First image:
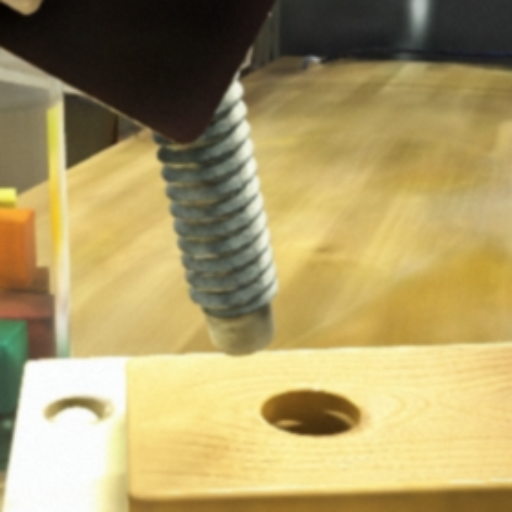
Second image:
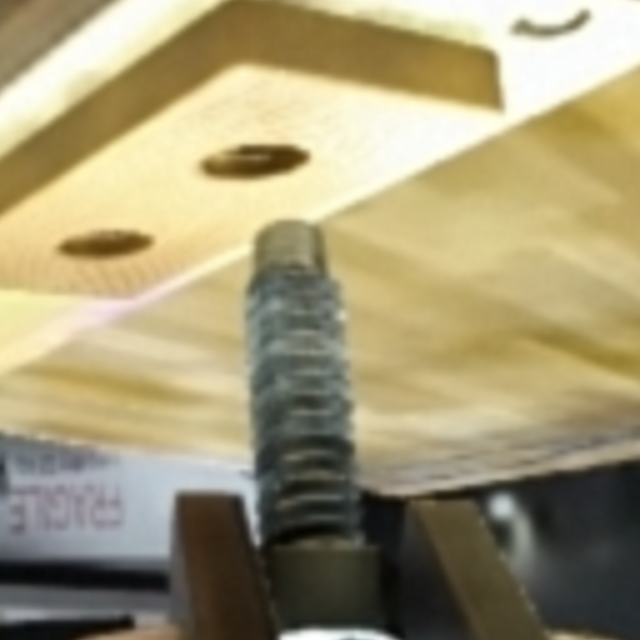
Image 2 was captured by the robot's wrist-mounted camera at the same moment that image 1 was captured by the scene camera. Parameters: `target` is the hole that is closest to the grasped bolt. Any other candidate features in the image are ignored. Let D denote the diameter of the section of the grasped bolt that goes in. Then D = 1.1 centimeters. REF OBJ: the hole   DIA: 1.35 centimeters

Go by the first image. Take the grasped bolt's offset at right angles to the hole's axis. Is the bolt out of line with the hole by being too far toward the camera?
Yes

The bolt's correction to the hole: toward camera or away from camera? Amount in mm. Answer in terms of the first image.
Away from camera, 5.2 mm.

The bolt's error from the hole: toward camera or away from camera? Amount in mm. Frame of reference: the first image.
Toward camera, 5.2 mm.

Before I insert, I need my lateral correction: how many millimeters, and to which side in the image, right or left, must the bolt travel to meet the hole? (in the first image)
8.9 mm, right

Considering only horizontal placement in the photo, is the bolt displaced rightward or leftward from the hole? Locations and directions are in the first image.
It's displaced leftward.

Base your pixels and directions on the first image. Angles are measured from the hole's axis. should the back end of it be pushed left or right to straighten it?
right

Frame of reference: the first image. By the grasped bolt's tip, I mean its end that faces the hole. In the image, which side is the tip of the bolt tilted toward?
Right

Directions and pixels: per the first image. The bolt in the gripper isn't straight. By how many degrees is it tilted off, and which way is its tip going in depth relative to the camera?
12°, tip away from the camera
